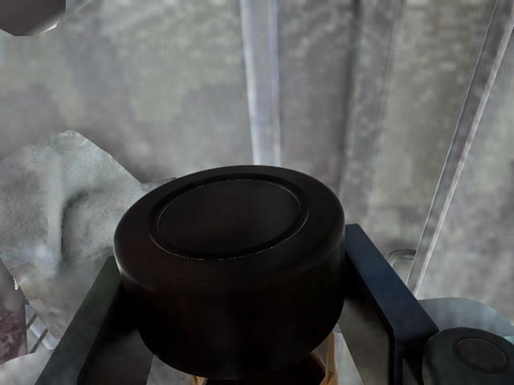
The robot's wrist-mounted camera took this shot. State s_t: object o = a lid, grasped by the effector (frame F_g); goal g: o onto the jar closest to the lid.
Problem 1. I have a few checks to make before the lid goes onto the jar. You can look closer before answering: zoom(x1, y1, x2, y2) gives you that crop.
zoom(60, 65, 380, 385)
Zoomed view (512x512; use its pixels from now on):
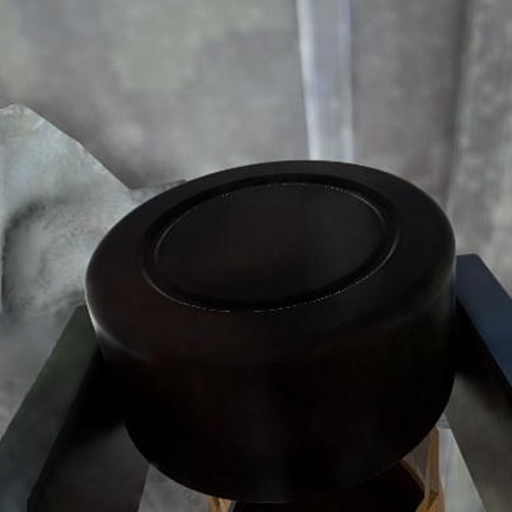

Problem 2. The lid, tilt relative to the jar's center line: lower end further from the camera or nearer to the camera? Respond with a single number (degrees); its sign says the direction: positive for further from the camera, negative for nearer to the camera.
-12

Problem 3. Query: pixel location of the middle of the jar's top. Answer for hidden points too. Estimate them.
(320, 447)

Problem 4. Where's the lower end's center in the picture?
(288, 355)

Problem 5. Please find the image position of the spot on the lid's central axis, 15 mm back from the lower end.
(276, 262)

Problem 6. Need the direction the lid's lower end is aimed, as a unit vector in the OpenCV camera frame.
[0.08, 0.88, 0.46]

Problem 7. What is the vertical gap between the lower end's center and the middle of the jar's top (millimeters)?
25.3 mm

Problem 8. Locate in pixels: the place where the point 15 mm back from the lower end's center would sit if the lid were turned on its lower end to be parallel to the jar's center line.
(277, 279)
